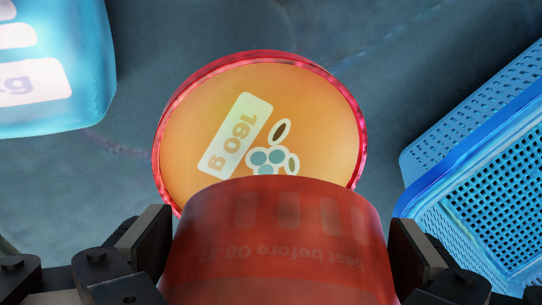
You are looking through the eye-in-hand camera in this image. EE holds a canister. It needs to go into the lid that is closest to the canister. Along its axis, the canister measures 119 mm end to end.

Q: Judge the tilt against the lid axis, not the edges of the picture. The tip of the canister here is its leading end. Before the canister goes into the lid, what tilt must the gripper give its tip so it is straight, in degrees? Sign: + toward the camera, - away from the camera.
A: -23°
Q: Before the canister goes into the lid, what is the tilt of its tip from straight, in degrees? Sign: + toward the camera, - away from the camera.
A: +23°
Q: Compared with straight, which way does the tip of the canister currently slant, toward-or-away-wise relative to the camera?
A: Toward the camera
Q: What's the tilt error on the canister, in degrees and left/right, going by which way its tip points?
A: 17° right
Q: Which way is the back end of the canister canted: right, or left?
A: It's canted left.
